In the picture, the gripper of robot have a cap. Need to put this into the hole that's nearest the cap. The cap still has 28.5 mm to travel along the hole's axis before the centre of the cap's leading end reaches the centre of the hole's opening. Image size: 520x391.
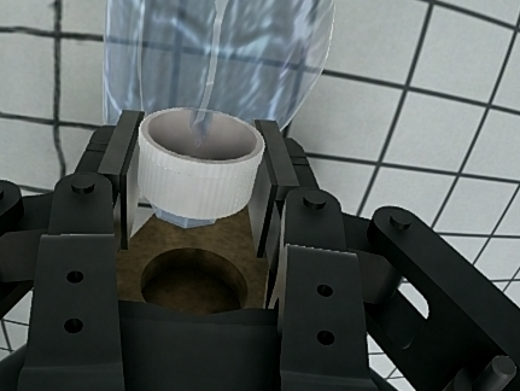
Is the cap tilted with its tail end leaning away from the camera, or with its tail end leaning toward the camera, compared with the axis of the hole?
away
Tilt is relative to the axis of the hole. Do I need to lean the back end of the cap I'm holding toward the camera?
Yes.
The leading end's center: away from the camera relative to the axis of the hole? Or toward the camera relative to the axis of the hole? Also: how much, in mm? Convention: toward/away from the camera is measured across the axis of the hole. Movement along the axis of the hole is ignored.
away, 9.5 mm
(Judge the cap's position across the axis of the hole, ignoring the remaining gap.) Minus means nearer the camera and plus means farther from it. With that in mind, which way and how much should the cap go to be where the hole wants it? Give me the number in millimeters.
-9.5 mm
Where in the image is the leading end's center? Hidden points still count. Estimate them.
(194, 187)
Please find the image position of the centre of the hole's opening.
(194, 285)
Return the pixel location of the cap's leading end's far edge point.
(200, 160)
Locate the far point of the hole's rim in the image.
(200, 248)
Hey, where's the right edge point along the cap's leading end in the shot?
(250, 196)
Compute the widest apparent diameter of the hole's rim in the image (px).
108 px
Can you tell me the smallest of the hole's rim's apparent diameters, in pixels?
80 px
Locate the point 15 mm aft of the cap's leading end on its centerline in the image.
(201, 137)
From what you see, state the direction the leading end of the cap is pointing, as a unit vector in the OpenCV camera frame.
[-0.13, 0.89, 0.43]
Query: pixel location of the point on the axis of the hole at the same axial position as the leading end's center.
(209, 212)
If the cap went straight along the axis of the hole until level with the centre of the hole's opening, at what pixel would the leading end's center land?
(181, 259)
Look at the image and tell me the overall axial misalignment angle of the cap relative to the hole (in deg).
4 degrees
